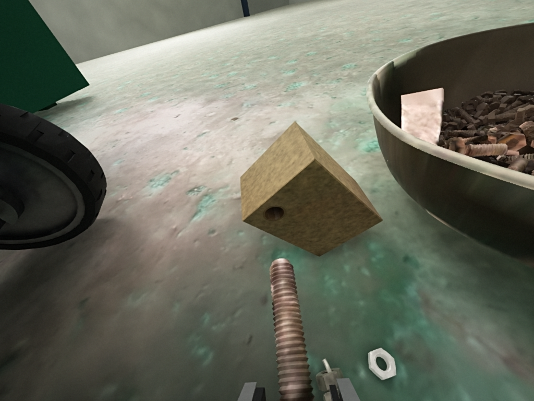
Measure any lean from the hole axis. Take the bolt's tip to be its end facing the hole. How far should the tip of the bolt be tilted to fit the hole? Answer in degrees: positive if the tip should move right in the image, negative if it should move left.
-3.4°
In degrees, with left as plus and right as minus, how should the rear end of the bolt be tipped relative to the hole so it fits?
-3.4°
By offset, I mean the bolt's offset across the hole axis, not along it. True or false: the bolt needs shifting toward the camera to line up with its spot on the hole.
False
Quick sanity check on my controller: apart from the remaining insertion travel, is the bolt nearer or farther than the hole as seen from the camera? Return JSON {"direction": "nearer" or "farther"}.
{"direction": "nearer"}
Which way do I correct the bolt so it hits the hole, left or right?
right
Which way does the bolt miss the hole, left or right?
left
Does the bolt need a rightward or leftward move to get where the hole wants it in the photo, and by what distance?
Rightward, 1.7 mm
